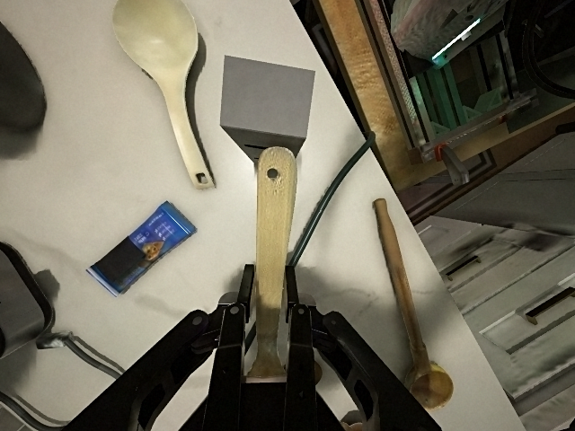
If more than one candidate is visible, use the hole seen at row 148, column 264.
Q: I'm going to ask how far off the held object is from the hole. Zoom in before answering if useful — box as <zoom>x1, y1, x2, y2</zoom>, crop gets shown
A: <zoom>200, 90, 400, 290</zoom>
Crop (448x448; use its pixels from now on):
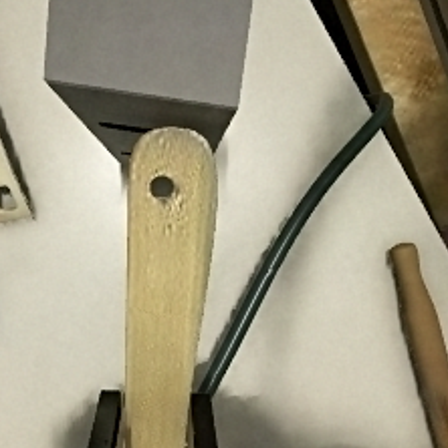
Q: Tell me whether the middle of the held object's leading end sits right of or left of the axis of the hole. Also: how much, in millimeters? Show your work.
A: Leading end at (176, 127), hole at (144, 130)
Gap along the axis ≈ 1.6 mm
Pushed straight in, it lands at (176, 121)
Its miss has a component of 31.1 px right
Scale that way ≈ 3.13 px/mm
Offset = 31.1 / 3.13 = 9.9 mm
So: 9.9 mm right
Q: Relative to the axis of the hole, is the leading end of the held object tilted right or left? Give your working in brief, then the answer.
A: Leading end at (176, 127)
50 mm back along its center line: (167, 284)
If it were straight, that would be at (157, 289)
The difference has a component of 10.8 px right
At about 3.06 px/mm, that's 10.8 / 3.06 = 3.5 mm
Its back end leans asin(3.5 / 50) = 4° that way, so its leading end points left
So: Left
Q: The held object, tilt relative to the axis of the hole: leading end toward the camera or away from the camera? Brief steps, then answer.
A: If it were straight, the held object would be seen about 77° from end-on
It's seen about 85° from end-on
Its back end leans 85 - 77 = 8° away from the camera, so its leading end points toward the camera
So: Toward
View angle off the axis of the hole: 78°
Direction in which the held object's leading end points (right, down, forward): [0.07, -0.96, -0.28]
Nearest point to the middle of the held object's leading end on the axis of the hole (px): (143, 135)
